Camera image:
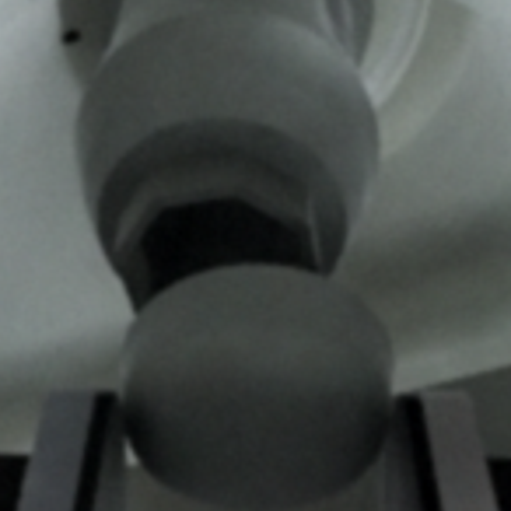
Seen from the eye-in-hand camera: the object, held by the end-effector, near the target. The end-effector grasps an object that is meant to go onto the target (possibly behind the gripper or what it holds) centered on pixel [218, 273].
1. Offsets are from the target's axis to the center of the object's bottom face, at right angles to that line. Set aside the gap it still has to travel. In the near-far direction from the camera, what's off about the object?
It's too far from the camera.

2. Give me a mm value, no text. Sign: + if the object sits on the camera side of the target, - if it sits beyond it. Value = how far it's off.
-5.1

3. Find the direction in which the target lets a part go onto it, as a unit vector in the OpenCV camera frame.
[0.04, -0.72, 0.69]

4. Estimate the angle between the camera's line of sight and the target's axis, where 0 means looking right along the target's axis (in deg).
39°

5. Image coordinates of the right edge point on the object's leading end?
x=392, y=379

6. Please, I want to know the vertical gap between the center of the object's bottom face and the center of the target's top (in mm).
10.9 mm

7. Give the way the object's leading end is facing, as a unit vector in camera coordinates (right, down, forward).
[0.03, -0.71, 0.71]

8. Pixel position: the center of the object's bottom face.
x=256, y=374

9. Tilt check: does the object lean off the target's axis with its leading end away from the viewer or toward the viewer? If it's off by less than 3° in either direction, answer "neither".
neither

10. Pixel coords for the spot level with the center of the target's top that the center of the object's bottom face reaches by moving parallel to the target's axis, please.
x=257, y=308
